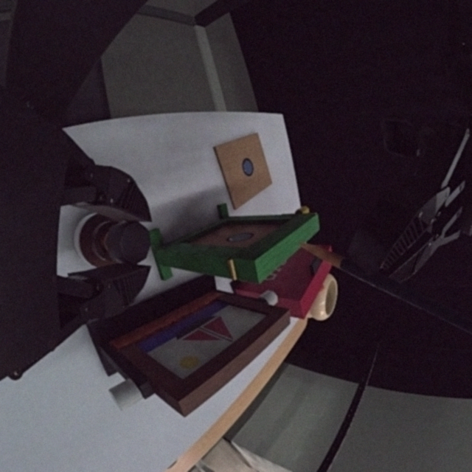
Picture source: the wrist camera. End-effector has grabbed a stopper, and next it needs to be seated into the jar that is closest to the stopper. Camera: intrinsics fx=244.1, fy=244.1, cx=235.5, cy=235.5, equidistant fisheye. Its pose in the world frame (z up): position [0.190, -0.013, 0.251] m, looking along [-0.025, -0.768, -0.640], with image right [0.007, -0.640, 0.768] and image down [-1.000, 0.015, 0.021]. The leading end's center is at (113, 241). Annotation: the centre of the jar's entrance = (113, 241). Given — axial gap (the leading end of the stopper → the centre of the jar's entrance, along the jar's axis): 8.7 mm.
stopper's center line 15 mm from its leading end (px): (124, 242)
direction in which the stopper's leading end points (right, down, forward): [-0.92, -0.02, 0.40]
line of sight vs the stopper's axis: 38 deg
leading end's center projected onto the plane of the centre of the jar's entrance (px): (109, 241)
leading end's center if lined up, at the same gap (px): (116, 241)
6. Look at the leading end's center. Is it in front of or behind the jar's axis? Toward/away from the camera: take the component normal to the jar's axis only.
in front
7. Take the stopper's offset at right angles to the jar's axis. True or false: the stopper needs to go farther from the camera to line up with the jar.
True
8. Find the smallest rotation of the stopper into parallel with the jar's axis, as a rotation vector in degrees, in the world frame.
[-16, 0, 0]
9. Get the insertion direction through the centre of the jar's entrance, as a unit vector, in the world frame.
[0.00, 0.00, -1.00]
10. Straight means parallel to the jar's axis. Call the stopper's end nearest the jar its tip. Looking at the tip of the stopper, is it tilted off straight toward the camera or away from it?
Toward
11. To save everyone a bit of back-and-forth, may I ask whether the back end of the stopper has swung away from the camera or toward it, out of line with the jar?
Away
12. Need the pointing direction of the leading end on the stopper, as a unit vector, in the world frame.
[0.00, 0.28, -0.96]
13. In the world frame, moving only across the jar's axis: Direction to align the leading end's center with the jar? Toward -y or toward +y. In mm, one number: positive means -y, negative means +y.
3
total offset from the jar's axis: 3 mm
